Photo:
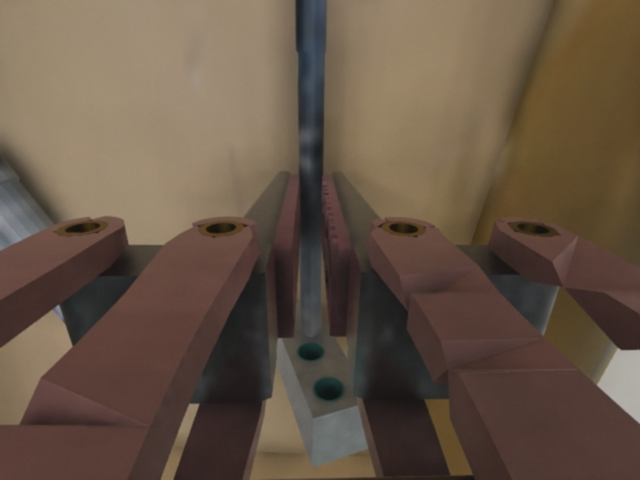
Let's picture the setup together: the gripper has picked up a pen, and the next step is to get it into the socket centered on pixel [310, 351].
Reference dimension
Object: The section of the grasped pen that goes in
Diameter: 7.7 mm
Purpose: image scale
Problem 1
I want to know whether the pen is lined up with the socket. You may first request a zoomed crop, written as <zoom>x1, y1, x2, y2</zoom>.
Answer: <zoom>240, 240, 360, 360</zoom>
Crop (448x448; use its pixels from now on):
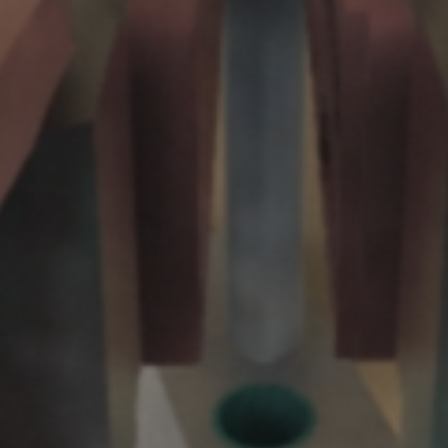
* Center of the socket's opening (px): (263, 417)
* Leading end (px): (264, 341)
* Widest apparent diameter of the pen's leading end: 76 px
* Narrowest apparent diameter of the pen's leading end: 48 px
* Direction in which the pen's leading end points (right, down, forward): [-0.01, 0.92, 0.38]
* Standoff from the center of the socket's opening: 0.5 mm
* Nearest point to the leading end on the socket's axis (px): (263, 413)
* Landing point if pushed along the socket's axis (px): (264, 346)
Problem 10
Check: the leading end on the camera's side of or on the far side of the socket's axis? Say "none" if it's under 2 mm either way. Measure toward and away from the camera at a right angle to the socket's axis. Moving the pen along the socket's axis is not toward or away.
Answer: Far side
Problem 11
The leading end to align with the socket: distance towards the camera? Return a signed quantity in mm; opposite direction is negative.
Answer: 10.6
